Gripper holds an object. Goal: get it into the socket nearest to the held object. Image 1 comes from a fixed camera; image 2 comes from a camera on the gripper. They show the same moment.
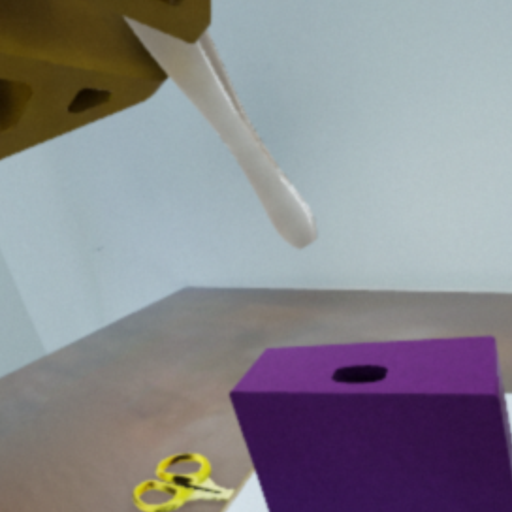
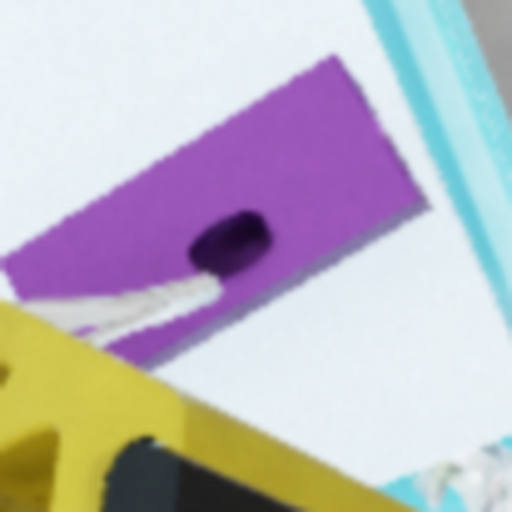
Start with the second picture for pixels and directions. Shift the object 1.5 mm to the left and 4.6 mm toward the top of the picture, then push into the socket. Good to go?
Not yet. Swing the object's back end 18° to the right and 7° toward the top of the picture, pivoting on its leading end. Then make that move, and guide it straight in.
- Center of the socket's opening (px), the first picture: (358, 374)
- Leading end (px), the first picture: (308, 244)
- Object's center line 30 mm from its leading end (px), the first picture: (207, 85)
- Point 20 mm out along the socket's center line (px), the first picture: (332, 270)
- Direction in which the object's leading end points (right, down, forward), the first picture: [0.53, 0.85, -0.01]
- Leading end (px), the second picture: (207, 290)
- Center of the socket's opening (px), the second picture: (230, 246)
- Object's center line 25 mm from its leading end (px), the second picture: (75, 330)
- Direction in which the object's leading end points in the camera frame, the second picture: [0.54, -0.14, 0.83]
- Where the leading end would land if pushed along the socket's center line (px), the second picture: (243, 286)
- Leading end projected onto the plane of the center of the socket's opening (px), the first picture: (346, 388)
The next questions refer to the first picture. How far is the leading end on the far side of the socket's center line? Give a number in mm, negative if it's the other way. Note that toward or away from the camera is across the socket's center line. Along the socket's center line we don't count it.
-4.0
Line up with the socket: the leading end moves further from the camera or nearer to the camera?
Further
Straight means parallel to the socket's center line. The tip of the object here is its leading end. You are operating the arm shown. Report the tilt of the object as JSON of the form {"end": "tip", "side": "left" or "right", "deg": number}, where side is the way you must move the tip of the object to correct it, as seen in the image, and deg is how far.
{"end": "tip", "side": "left", "deg": 17}
